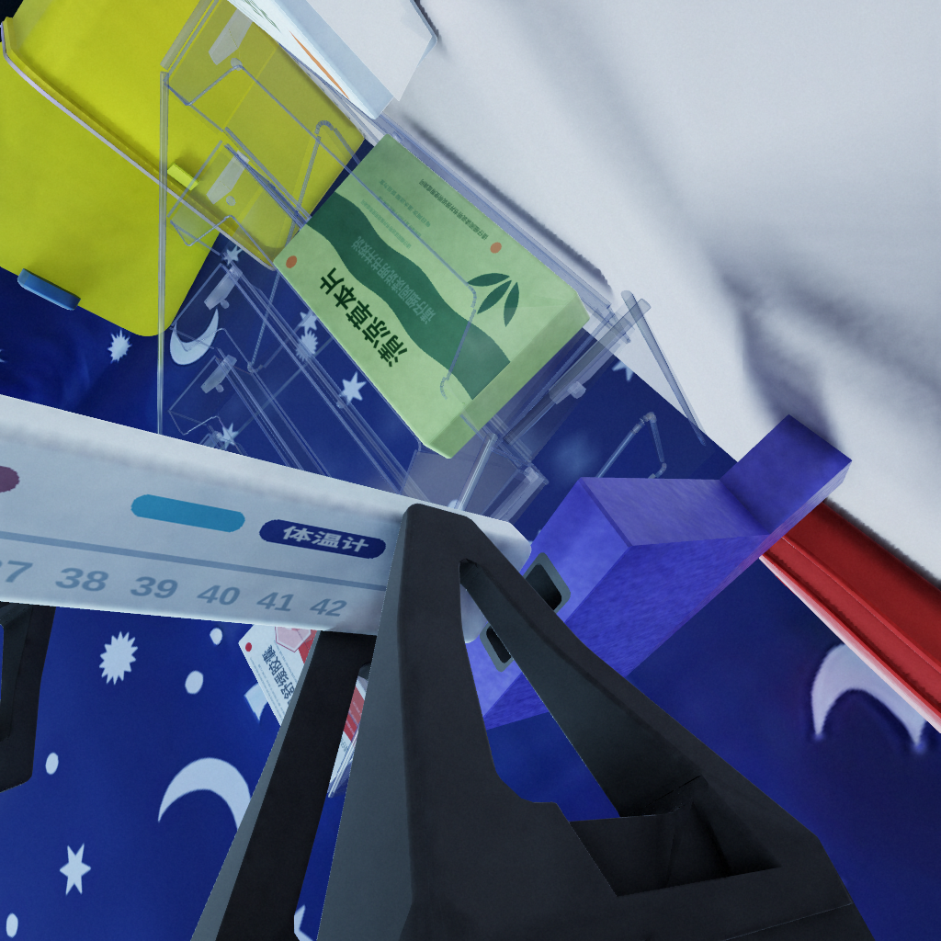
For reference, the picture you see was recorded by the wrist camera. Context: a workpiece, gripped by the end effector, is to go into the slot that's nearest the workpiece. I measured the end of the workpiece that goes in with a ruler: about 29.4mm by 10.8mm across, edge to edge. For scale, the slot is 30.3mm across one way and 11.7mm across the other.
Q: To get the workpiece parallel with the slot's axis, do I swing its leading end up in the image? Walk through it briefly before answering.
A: Leading end at [498, 585]
50 mm back along its center line: [293, 550]
If it were straight, that would be at [287, 610]
The difference has a component of 58.2 px up in the image
At about 5.48 px/mm, that's 58.2 / 5.48 = 10.6 mm
Its rear end leans asin(10.6 / 50) = 12° that way, so its leading end points down in the image
So: yes
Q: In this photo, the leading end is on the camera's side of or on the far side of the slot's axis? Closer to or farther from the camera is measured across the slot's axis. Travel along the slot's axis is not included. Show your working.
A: Leading end at [498, 585], slot at [521, 616]
Gap along the axis ≈ 13.6 mm
Pushed straight in, it lands at [541, 580]
Its miss has a component of 25.2 px towards the camera
Scale that way ≈ 2.7 px/mm
Offset = 25.2 / 2.7 = 9.3 mm
So: camera's side
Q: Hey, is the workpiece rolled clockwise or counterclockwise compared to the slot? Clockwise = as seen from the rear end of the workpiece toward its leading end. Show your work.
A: Across its leading end, its midline runs from [471, 632] to [526, 536]
Matched to the slot, that would run from [466, 620] to [533, 546]
So it's rolled about 16° counterclockwise
So: counterclockwise
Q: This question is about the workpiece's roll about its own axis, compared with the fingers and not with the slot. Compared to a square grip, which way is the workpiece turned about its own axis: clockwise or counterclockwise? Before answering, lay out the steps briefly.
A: Across its leading end, its midline runs from [471, 632] to [526, 536]
Square in the fingers, that would run from [465, 617] to [534, 549]
So it's rolled about 19° counterclockwise
So: counterclockwise
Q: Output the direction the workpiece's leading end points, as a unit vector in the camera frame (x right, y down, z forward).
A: [0.78, 0.23, 0.58]
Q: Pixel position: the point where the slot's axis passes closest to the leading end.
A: [478, 623]
